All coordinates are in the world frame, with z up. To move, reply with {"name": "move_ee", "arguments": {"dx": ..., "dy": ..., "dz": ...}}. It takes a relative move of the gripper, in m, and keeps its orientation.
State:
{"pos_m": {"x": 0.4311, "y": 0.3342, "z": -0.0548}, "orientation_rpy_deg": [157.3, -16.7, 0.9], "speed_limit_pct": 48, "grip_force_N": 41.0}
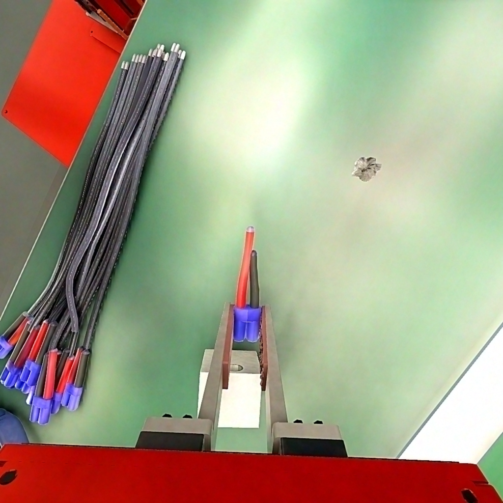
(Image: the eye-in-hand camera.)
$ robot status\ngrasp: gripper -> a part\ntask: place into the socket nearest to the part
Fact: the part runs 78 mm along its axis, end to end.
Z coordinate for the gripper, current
-0.0548
